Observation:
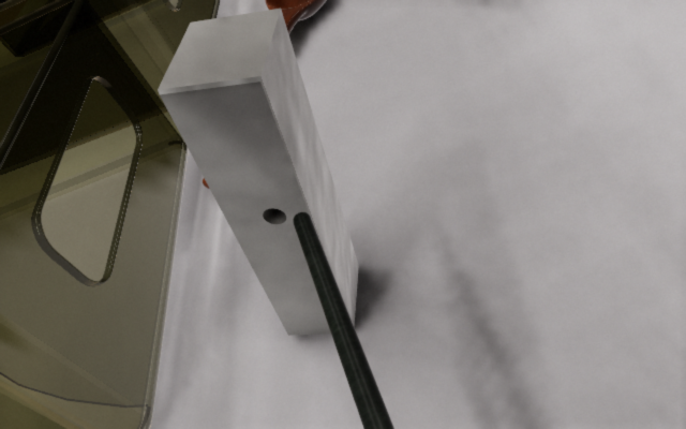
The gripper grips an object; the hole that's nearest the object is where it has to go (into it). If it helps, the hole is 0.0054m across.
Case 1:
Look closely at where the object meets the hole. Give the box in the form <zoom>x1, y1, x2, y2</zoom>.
<zoom>210, 110, 400, 300</zoom>
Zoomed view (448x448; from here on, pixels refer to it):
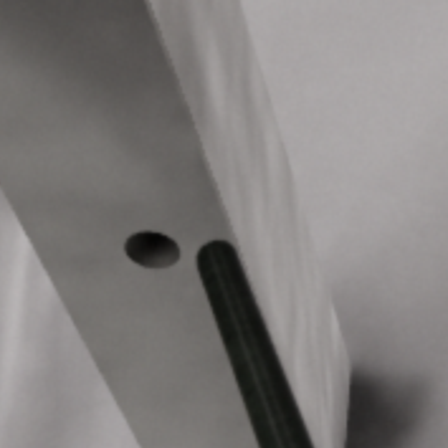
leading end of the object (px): [213, 249]
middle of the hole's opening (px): [152, 250]
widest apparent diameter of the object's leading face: 43 px
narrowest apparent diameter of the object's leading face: 30 px
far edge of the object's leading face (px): [211, 265]
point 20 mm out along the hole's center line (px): [115, 426]
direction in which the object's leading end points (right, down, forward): [-0.30, -0.67, 0.68]
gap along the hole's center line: 4.1 mm
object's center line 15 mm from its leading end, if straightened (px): [190, 386]
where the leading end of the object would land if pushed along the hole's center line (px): [219, 216]

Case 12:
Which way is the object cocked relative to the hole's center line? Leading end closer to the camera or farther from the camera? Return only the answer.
farther

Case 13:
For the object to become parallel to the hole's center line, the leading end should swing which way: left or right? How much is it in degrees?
right, 21 deg

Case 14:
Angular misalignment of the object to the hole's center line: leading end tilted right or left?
left

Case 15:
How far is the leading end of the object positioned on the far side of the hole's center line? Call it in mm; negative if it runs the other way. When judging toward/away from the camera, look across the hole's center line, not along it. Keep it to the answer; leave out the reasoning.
-6.5
